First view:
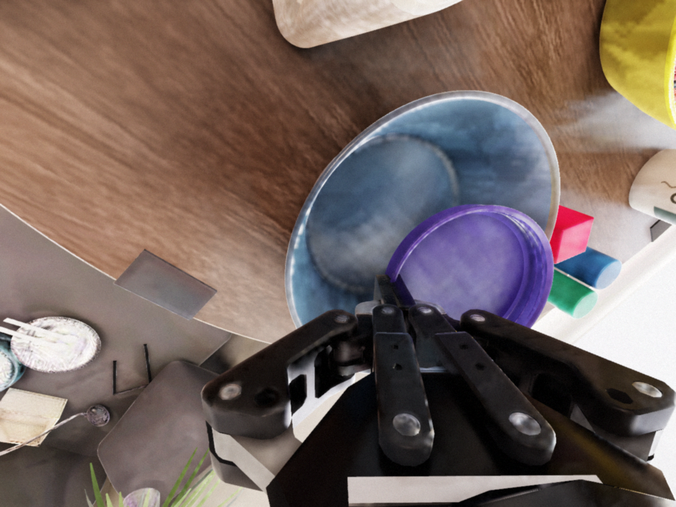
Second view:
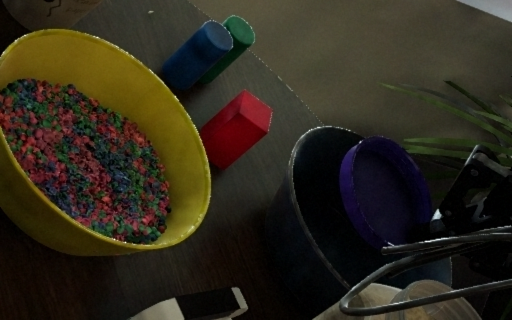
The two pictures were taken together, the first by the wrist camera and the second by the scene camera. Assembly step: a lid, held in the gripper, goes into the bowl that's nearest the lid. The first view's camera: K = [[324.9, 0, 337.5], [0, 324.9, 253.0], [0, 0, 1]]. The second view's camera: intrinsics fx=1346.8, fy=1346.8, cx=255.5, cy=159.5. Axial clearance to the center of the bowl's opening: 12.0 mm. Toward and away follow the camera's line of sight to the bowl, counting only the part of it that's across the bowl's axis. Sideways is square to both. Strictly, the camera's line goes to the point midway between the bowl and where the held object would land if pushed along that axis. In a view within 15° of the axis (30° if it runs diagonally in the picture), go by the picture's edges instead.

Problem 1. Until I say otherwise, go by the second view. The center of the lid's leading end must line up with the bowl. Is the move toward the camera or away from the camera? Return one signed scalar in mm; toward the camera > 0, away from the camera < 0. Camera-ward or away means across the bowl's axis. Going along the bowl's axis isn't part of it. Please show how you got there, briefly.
The second view: leading end at [378, 198], bowl at [373, 220]
The first view: leading end at [457, 283], bowl at [434, 261]
Let g be the gap along the axis, d the offset away from the second view's camera, and s the offset downward in the second view
s ≈ -11.1 mm
In the second view it looks 13.4 mm out along the axis: 0.84 g + 0.55 d = 13.4
In the first view it looks 1.7 mm across the axis (down is positive): 0.93 d + 0.36 s = 1.7
Solving: g = 11.9 mm, d = 6.1 mm
Final answer: 6.1

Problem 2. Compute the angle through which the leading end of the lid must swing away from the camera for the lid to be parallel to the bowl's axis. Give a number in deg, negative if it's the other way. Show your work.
Leading end at [378, 198]
10 mm back along its center line: [387, 194]
If it were straight, that would be at [387, 192]
The difference has a component of 0.6 px toward the camera
At about 0.68 px/mm, that's 0.6 / 0.68 = 0.9 mm
Its rear end leans asin(0.9 / 10) = 5° that way, so its leading end points away from the camera
Final answer: -5

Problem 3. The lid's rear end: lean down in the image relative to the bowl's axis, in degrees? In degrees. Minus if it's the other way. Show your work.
Leading end at [378, 198]
10 mm back along its center line: [387, 194]
If it were straight, that would be at [387, 192]
The difference has a component of 2.5 px down in the image
At about 1.29 px/mm, that's 2.5 / 1.29 = 1.9 mm
Its rear end leans asin(1.9 / 10) = 11° that way, so its leading end points up in the image
Final answer: 11

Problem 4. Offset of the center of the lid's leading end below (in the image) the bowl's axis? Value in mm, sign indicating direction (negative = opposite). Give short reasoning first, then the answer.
Leading end at [378, 198], bowl at [373, 220]
Gap along the axis ≈ 12.0 mm
Pushed straight in, it lands at [368, 206]
Its miss has a component of 14.2 px up in the image
Scale that way ≈ 1.27 px/mm
Offset = 14.2 / 1.27 = 11.2 mm
Final answer: -11.2
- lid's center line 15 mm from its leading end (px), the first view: [472, 295]
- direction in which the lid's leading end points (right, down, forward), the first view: [-0.19, -0.34, 0.92]
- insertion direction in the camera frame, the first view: [-0.35, -0.45, 0.82]
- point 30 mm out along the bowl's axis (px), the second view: [399, 201]
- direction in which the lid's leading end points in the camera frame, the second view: [-0.68, 0.33, 0.65]
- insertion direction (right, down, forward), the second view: [-0.62, 0.52, 0.58]
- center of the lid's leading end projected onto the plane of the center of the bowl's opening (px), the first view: [444, 272]
